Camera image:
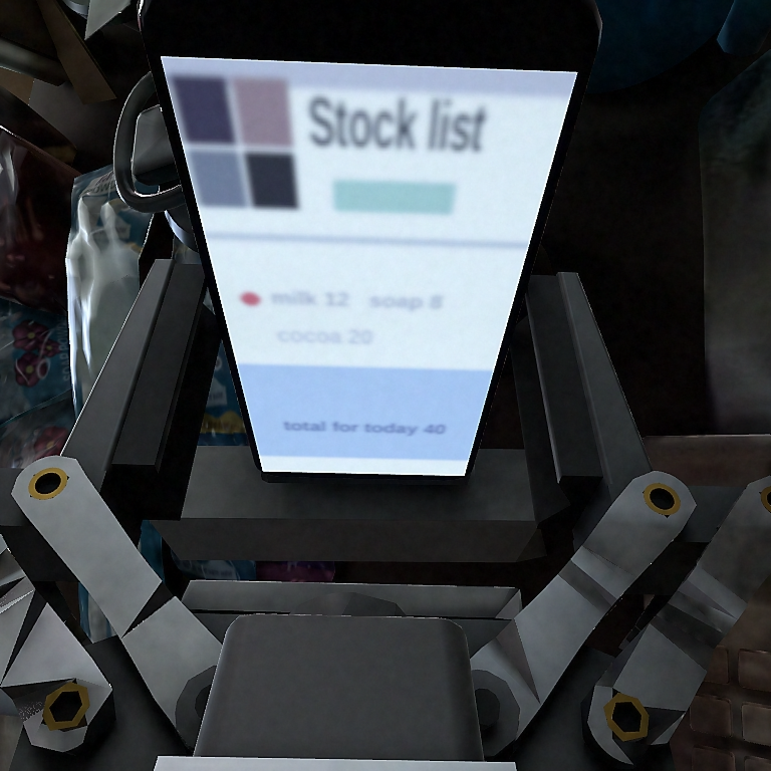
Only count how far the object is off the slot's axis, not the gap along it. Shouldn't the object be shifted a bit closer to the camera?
No
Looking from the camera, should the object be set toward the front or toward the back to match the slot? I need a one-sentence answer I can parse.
It should be set toward the back.
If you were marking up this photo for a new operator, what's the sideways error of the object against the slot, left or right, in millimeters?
Left, 1.6 mm
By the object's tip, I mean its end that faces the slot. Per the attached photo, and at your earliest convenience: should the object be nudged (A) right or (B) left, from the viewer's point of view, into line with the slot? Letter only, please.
A
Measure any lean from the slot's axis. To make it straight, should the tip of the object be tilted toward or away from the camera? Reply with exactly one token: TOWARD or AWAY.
AWAY
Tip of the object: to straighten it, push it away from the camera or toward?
Away
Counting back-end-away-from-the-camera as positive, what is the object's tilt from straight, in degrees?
4 degrees
